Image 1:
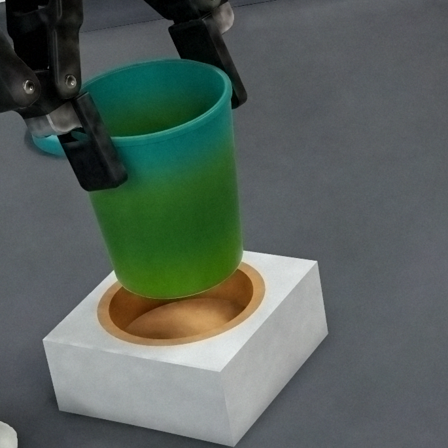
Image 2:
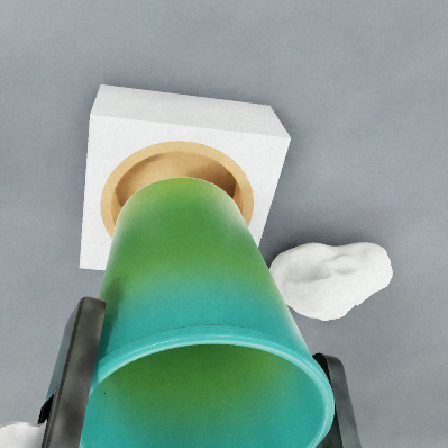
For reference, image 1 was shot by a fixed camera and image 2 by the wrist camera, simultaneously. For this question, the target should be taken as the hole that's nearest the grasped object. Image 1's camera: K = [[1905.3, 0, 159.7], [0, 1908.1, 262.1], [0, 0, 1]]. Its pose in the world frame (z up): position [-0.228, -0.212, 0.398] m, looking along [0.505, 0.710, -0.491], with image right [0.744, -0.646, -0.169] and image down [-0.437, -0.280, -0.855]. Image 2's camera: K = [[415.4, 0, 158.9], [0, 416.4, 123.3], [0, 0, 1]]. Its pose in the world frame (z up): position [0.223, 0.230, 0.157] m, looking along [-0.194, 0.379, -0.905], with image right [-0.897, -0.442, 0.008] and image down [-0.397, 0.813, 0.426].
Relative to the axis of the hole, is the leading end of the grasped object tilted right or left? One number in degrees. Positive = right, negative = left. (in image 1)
1
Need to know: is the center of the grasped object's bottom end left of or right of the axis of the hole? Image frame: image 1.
Right
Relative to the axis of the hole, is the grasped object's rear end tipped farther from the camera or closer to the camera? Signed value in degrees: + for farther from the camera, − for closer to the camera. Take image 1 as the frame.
-1
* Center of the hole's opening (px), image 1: (180, 298)
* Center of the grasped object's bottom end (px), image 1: (180, 265)
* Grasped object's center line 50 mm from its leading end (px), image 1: (157, 157)
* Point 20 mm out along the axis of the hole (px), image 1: (172, 256)
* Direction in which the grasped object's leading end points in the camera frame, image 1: [0.18, 0.84, 0.51]
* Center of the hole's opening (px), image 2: (177, 209)
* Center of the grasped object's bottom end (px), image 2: (178, 227)
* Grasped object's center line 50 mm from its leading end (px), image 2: (190, 334)
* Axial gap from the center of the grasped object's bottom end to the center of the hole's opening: 16 mm
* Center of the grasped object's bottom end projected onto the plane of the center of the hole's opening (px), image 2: (176, 204)
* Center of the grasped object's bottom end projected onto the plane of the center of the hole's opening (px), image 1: (186, 299)
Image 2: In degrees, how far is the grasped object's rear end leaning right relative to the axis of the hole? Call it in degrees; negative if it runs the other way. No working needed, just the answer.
1
